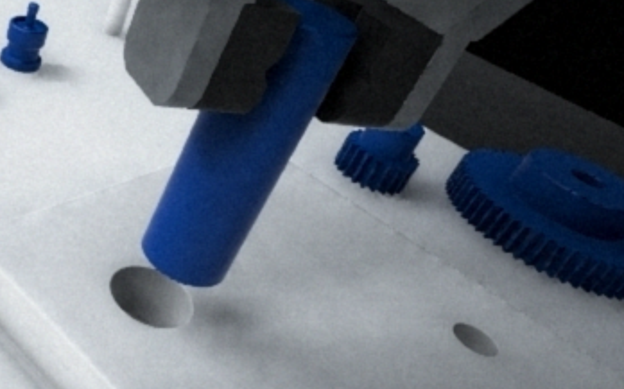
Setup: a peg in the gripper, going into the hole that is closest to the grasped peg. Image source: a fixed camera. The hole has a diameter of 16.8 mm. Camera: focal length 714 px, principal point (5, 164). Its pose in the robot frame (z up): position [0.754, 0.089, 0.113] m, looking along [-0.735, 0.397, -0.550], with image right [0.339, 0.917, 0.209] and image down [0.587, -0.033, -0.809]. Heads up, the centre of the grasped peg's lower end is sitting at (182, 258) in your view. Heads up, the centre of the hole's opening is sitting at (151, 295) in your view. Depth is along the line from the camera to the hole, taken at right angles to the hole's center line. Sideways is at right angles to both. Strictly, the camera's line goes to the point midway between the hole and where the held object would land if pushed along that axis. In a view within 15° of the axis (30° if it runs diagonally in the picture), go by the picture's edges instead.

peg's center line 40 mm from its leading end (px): (278, 64)
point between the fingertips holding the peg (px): (258, 107)
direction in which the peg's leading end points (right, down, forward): [-0.24, 0.81, 0.53]
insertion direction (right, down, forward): [-0.21, 0.81, 0.55]
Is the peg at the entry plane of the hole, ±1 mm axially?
no
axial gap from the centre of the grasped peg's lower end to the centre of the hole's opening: 13.7 mm
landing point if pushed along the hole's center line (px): (158, 310)
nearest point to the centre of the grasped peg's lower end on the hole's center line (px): (175, 243)
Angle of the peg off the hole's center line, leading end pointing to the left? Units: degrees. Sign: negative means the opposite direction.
1
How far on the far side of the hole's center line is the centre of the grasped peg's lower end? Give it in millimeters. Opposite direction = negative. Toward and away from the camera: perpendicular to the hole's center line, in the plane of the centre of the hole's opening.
-3.2
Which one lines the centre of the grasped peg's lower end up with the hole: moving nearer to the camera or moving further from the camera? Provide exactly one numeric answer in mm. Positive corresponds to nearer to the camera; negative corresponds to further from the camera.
-3.2
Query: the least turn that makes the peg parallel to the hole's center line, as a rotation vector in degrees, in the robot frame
[2, 1, 0]
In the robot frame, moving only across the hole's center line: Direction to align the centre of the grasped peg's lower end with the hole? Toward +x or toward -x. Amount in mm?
-x, 3.8 mm
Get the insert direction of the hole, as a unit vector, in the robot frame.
[0.00, 0.00, -1.00]
